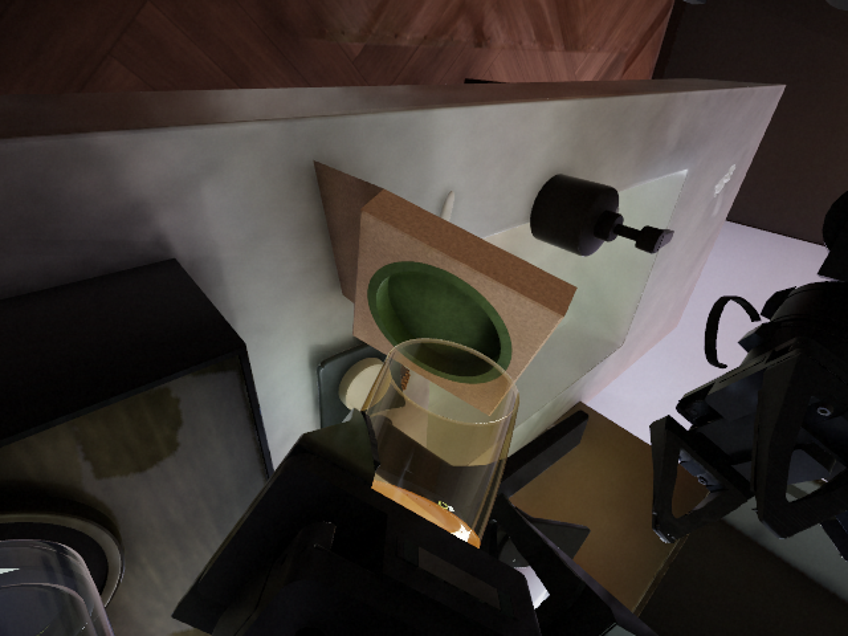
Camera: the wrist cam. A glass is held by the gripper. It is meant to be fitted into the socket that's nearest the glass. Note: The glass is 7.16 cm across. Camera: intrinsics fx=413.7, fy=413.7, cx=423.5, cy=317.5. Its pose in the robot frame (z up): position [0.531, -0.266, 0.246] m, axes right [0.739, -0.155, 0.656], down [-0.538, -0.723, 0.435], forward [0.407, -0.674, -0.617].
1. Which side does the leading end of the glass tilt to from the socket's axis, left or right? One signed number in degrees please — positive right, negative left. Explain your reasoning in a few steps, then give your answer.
Leading end at (450, 385)
50 mm back along its center line: (417, 476)
If it were straight, that would be at (400, 468)
The difference has a component of 17.9 px right
At about 2.28 px/mm, that's 17.9 / 2.28 = 7.9 mm
Its tail end leans asin(7.9 / 50) = 9° that way, so its leading end points left
So: -9
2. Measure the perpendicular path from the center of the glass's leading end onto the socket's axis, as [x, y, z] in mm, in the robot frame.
[-4.6, 21.6, -13.3]
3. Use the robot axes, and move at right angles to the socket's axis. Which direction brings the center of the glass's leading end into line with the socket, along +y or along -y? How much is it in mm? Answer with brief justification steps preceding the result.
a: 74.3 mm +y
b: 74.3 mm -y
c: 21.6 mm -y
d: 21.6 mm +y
Move right ≈ -22.5 mm, along [0.29, -0.46, 0.84]
Move farther from the camera ≈ -12.6 mm, along [-0.15, -0.89, -0.44]
y: -22.5 × -0.46 + -12.6 × -0.89 = 21.6 mm
So: d
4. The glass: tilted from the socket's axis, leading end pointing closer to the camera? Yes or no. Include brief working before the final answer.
If it were straight, the glass would be seen about 60° from end-on
It's seen about 58° from end-on
Its tail end leans 60 - 58 = 2° closer to the camera, so its leading end points farther from the camera
So: no
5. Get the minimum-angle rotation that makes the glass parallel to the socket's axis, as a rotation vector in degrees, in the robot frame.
[0, -9, -1]
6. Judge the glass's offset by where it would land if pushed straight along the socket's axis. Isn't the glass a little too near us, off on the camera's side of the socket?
No
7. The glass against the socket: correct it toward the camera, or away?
toward the camera
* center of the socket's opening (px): (434, 328)
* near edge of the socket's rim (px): (457, 287)
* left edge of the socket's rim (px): (377, 291)
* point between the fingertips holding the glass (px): (423, 462)
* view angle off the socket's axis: 54°
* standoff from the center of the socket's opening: 15.9 mm
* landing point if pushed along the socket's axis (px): (463, 363)
